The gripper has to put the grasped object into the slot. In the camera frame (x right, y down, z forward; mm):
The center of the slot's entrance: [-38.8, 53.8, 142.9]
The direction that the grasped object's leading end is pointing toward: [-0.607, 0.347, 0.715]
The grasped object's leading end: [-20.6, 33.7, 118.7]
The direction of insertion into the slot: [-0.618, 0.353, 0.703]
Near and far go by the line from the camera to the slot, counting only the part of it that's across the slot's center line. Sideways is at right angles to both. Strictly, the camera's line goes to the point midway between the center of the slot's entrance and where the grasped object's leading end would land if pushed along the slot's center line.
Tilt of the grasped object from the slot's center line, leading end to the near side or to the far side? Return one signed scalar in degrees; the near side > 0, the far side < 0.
-1
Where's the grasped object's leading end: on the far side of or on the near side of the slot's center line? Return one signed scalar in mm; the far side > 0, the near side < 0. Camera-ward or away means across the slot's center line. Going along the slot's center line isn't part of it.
-2.3
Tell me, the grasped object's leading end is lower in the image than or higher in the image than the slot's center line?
Higher
